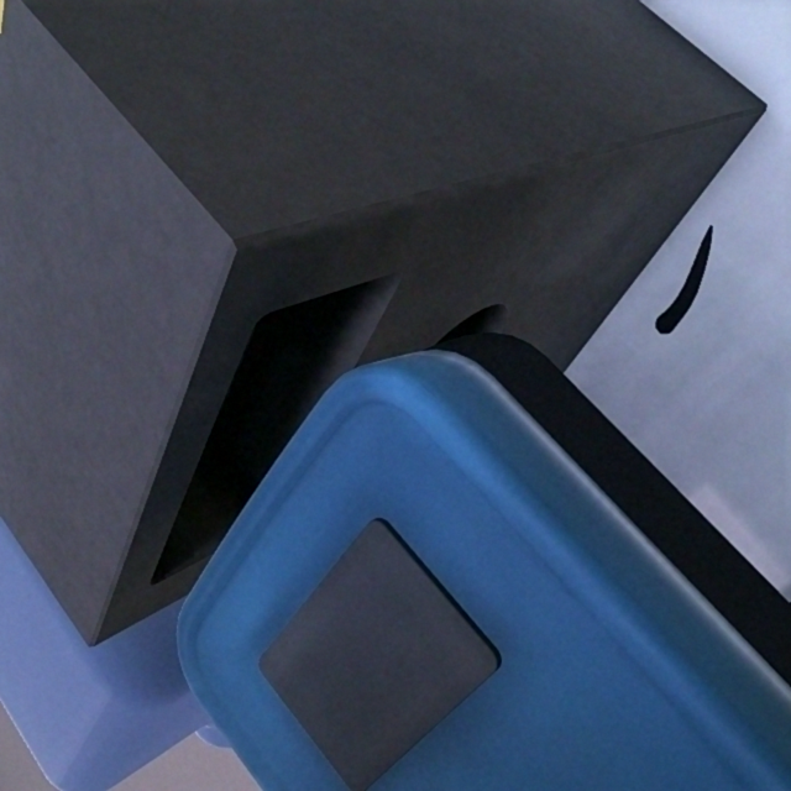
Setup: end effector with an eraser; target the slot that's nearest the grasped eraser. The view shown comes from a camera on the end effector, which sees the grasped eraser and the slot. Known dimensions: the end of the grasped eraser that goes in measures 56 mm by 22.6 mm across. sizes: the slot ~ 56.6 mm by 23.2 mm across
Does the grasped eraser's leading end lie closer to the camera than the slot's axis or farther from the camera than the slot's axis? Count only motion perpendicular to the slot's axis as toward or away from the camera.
Closer
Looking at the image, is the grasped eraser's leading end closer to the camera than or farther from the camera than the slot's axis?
Closer
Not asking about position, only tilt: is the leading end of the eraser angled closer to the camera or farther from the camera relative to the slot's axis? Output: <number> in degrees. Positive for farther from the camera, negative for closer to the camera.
-1
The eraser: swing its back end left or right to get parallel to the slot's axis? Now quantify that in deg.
0°
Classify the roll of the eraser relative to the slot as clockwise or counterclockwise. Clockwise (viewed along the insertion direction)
Clockwise
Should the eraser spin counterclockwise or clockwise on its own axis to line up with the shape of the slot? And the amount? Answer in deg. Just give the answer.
Counterclockwise, 9°
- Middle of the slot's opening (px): (265, 442)
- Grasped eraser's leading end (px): (308, 475)
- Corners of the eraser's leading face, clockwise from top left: (335, 360), (462, 322), (289, 553), (164, 619)
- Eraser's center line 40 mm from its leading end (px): (545, 758)
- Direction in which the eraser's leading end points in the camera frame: [-0.64, -0.71, 0.28]
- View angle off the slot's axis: 69°
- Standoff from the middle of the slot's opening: 11 mm
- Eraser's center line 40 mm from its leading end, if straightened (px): (544, 761)
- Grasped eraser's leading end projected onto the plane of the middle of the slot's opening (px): (252, 408)
